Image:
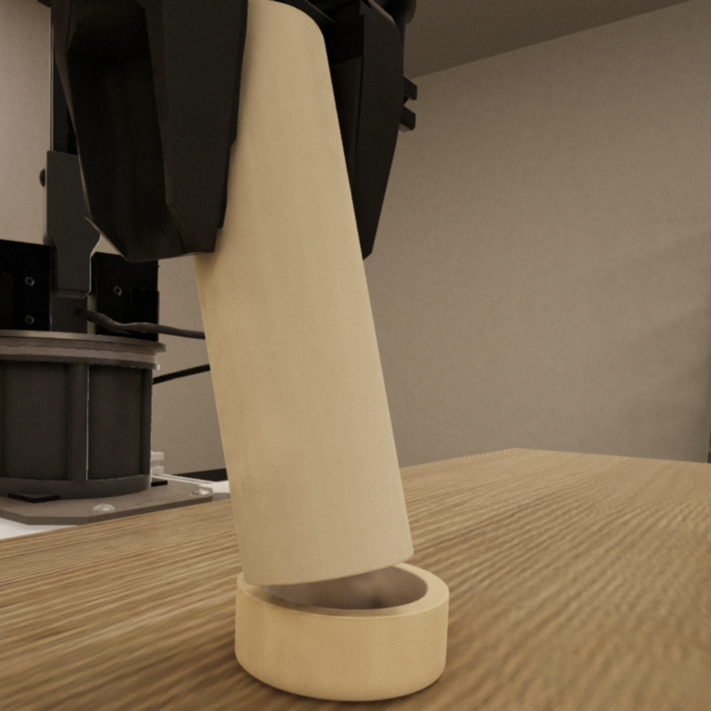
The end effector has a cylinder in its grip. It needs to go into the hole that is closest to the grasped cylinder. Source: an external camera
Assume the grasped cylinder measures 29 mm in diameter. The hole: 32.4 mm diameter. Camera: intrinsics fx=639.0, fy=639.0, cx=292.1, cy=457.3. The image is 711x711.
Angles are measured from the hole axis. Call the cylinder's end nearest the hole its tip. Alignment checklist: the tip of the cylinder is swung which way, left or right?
right

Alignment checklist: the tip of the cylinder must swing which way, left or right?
left

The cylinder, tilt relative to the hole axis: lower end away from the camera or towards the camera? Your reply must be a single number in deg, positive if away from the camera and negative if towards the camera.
-7.9

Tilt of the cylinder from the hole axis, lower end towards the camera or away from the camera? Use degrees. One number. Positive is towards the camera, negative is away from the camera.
7.9

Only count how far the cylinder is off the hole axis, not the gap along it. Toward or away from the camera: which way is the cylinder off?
Toward the camera
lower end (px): [328, 567]
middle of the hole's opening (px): [341, 579]
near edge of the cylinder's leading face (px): [324, 581]
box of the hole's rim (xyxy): [257, 557, 426, 608]
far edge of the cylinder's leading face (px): [332, 556]
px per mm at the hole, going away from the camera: 1.5
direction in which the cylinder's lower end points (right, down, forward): [0.16, 0.99, -0.04]
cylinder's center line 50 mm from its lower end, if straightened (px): [340, 266]
